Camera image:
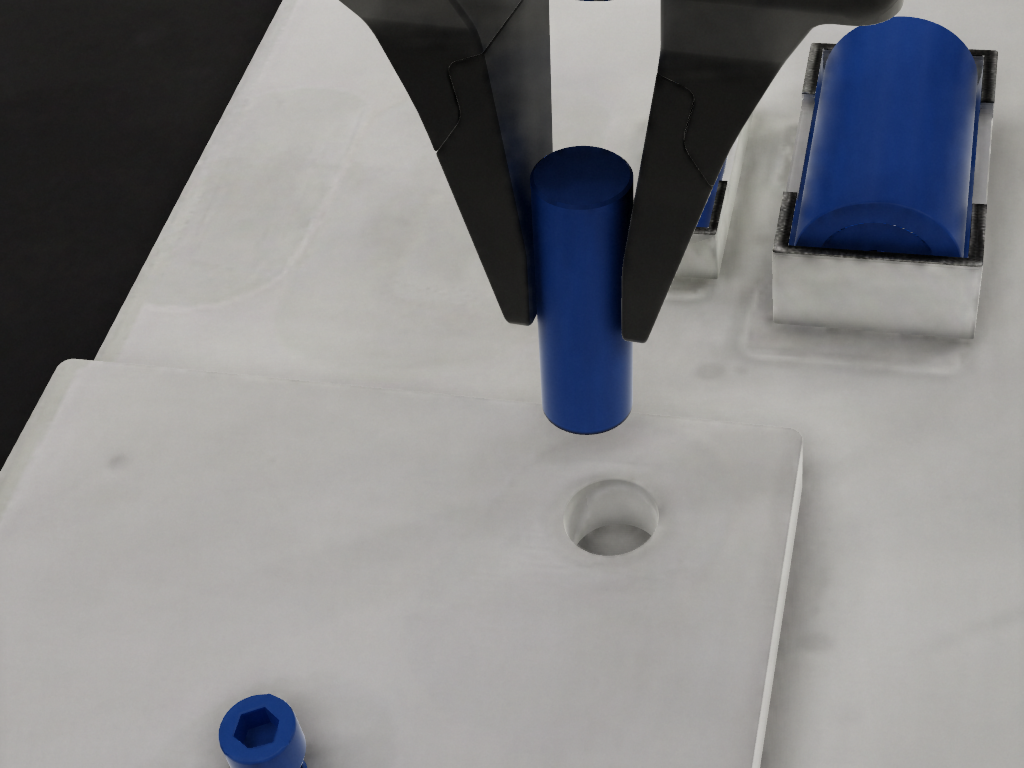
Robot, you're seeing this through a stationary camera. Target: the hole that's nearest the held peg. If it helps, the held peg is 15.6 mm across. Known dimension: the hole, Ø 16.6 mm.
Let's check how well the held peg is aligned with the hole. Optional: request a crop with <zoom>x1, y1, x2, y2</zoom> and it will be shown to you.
<zoom>360, 60, 910, 610</zoom>
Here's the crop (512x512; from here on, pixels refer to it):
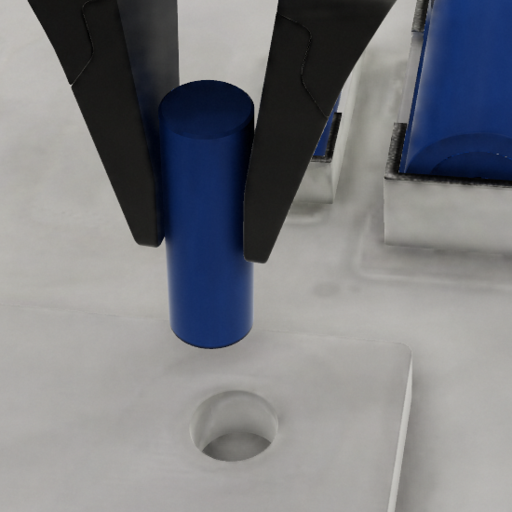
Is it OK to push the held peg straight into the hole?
Not yet. Tilt the held peg's upper end 4° to the left and 3° nearer to the camera, pivoting on its bottom. Move the held peg 1 mm to the right and 8 mm nearer to the camera. Then guide it straight in.
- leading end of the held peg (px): (211, 320)
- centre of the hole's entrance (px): (233, 424)
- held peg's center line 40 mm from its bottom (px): (207, 150)
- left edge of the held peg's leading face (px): (169, 323)
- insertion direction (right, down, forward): [0.12, 0.66, 0.74]
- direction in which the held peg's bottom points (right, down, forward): [0.05, 0.71, 0.70]
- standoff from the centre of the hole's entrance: 21 mm
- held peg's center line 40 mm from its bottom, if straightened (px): (189, 161)
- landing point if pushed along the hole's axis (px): (221, 391)
